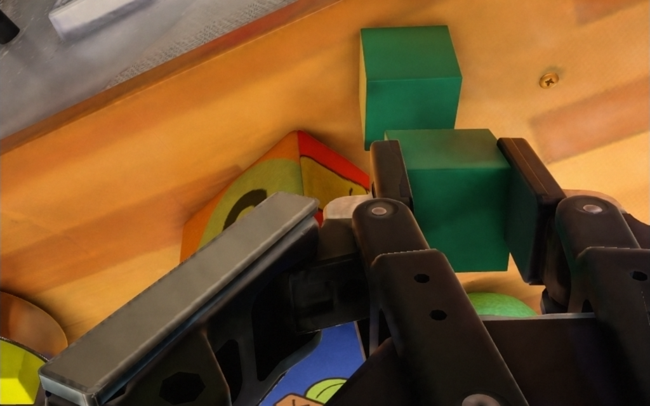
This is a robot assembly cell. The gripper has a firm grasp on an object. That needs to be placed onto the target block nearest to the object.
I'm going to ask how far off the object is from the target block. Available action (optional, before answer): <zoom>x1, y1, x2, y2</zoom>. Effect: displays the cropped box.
<zoom>290, 0, 600, 310</zoom>
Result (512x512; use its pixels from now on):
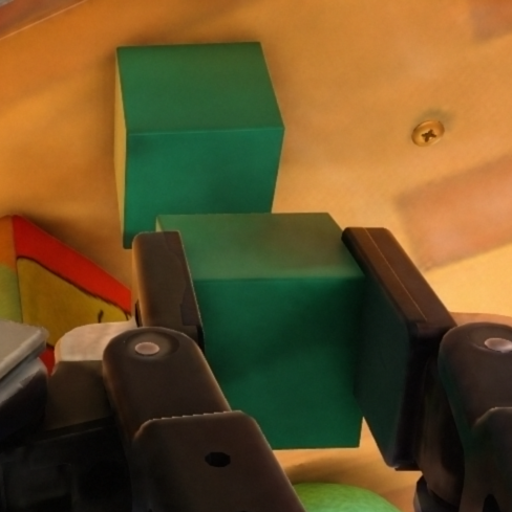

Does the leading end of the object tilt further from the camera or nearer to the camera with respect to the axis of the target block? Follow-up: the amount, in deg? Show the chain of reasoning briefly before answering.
Leading end at (237, 292)
20 mm back along its center line: (260, 342)
If it were straight, that would be at (255, 380)
The difference has a component of 29.1 px nearer to the camera
At about 4.03 px/mm, that's 29.1 / 4.03 = 7.2 mm
Its back end leans asin(7.2 / 20) = 21° that way, so its leading end points further from the camera
=> 21° further

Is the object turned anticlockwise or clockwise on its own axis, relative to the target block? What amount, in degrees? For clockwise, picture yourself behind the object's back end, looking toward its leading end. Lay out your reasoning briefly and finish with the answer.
Across its leading end, its midline runs from (153, 294) to (321, 290)
Matched to the target block, that would run from (153, 296) to (321, 288)
So it's rolled about 2° clockwise
=> 2° clockwise

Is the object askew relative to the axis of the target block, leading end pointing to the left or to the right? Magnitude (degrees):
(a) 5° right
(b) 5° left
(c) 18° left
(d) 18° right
b

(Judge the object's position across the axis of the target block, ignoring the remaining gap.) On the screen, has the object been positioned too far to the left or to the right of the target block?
It has been positioned too far to the right.
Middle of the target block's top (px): (200, 192)
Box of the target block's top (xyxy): [122, 127, 287, 251]
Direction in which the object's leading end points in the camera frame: [-0.03, -0.43, 0.90]
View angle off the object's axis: 26°
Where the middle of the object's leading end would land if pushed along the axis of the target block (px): (216, 188)
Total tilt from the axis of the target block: 22°
